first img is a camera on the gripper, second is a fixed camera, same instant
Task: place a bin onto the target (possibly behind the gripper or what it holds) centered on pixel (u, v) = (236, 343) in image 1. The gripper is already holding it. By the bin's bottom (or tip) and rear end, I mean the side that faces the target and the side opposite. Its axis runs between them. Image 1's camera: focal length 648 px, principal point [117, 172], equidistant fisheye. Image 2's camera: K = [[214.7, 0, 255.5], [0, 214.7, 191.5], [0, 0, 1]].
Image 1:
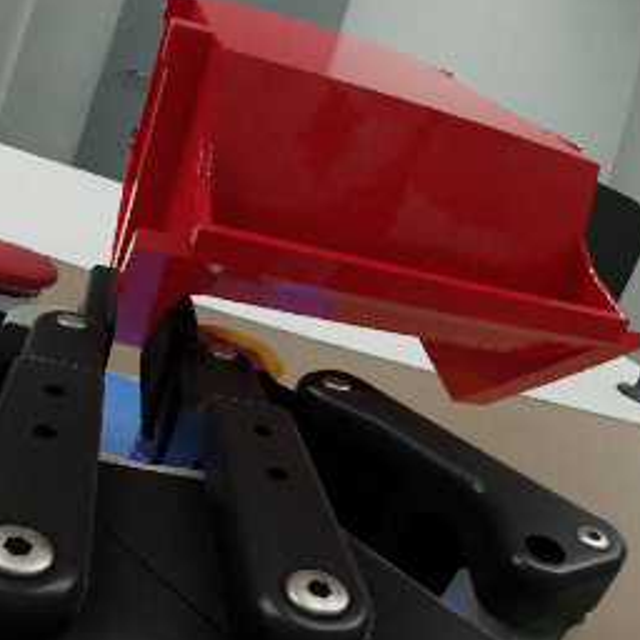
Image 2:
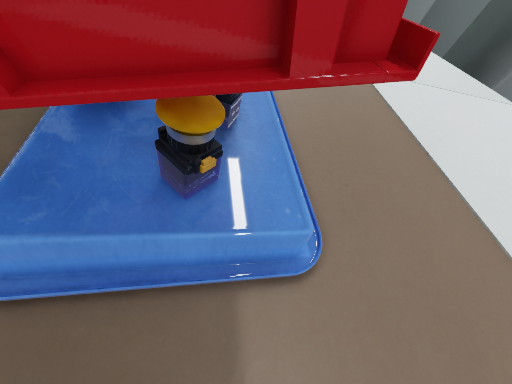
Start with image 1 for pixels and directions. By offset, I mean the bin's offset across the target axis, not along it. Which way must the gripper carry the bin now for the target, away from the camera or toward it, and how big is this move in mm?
Toward the camera, 3 mm.
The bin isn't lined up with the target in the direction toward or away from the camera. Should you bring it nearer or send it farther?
Nearer
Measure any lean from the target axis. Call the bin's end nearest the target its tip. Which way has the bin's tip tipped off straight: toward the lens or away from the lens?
Away from the lens, by 14.2°.
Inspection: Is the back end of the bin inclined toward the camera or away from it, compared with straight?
The back end is inclined 14.2° toward the camera.
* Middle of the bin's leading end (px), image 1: [272, 255]
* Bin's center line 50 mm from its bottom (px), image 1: [319, 120]
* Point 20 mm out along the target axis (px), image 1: [256, 292]
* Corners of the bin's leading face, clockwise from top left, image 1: [128, 152], [360, 208], [484, 408], [95, 341]
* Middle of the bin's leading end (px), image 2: [198, 39]
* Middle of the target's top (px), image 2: [191, 103]
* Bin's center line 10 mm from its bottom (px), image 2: [193, 11]
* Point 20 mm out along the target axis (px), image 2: [191, 67]
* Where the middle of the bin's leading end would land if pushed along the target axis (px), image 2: [196, 105]
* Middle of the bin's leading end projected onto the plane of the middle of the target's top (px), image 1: [239, 341]
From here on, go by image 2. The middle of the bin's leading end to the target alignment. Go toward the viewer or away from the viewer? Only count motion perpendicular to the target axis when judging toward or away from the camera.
Away
